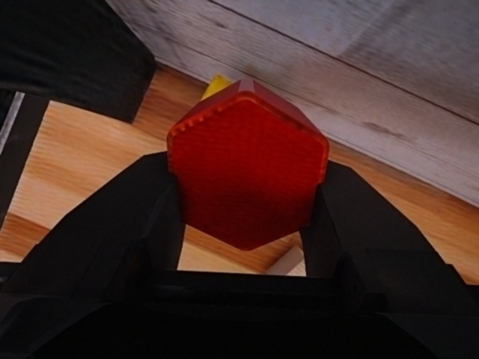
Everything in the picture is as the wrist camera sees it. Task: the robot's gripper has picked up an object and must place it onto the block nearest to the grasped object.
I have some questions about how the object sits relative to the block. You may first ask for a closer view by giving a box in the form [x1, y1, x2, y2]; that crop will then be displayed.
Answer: [130, 20, 380, 270]
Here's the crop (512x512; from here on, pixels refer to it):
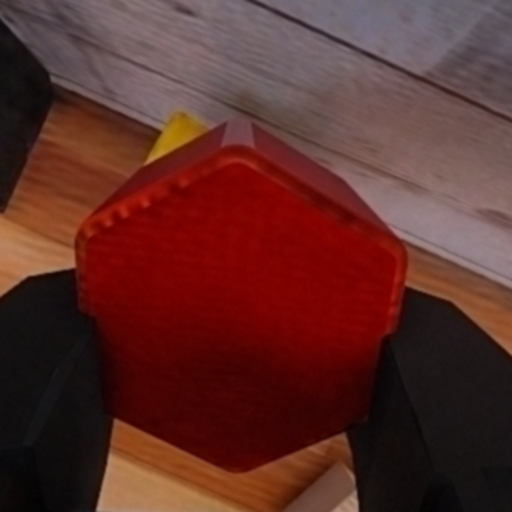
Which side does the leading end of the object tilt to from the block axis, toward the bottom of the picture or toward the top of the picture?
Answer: up
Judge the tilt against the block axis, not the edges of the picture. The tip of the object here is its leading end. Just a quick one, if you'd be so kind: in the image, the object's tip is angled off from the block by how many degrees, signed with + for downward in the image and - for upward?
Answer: -18°
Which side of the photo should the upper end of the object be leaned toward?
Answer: The right.
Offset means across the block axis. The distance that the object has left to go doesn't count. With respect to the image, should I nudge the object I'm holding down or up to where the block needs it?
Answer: up
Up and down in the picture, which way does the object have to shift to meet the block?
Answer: Up
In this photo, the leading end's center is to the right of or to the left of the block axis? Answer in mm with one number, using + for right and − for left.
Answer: 6.8
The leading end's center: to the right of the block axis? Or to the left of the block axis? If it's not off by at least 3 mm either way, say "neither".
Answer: right
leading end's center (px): (238, 240)
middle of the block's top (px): (201, 212)
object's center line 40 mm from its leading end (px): (236, 328)
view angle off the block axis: 6°
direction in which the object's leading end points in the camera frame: [0.03, -0.40, 0.92]
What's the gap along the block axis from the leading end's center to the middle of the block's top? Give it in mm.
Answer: Can't tell exactly from nearly end-on: probably 0 to 9 mm. A side view would settle it.
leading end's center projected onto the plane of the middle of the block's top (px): (237, 242)
